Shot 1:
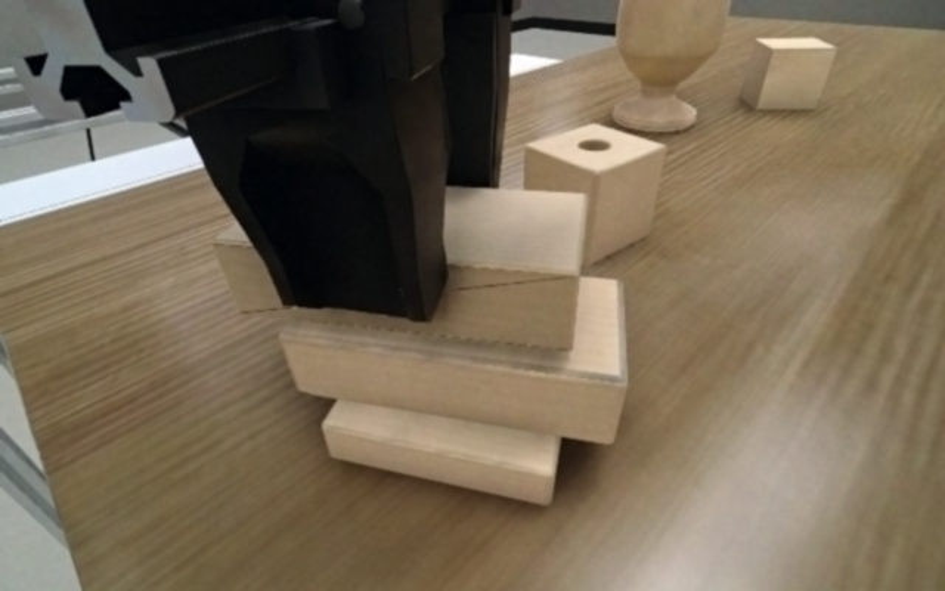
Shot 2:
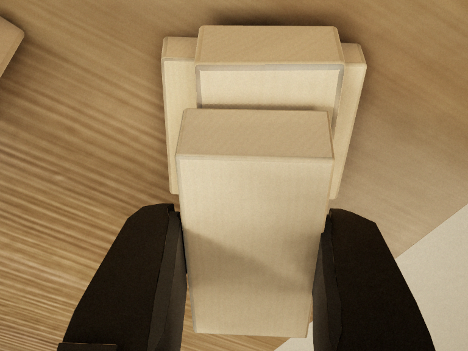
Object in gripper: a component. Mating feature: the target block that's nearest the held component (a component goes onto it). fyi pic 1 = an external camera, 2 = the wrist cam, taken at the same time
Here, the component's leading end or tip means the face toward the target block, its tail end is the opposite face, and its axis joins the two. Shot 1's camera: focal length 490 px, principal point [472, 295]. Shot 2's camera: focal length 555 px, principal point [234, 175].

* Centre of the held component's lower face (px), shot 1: [418, 286]
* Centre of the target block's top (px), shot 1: [459, 304]
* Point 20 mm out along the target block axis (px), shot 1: [453, 208]
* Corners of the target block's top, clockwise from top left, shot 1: [344, 250], [625, 276], [629, 384], [273, 336]
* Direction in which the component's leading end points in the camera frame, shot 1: [0.05, 0.81, 0.58]
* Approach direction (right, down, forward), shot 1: [0.04, 0.80, 0.59]
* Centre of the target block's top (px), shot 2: [265, 180]
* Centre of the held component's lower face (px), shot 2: [253, 210]
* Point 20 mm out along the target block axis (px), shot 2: [267, 248]
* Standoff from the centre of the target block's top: 1.2 mm
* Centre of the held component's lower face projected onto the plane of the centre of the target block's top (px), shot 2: [253, 207]
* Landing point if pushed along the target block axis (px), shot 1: [419, 291]
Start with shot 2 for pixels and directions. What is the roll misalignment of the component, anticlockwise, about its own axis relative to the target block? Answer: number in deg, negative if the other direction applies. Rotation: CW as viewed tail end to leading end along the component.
0
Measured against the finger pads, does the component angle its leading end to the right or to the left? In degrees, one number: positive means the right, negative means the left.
-1
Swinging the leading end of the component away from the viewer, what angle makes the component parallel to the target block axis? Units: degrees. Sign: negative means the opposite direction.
+1
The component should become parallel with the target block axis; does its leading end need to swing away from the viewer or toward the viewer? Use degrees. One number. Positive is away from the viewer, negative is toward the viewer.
+1
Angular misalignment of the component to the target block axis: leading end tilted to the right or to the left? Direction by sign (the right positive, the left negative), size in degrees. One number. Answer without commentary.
+1
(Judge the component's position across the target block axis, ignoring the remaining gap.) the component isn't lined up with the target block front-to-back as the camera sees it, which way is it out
back, away from the camera
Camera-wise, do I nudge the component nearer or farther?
nearer
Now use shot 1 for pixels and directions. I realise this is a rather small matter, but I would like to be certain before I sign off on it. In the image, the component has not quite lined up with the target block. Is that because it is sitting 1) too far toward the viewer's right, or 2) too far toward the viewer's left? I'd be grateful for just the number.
2
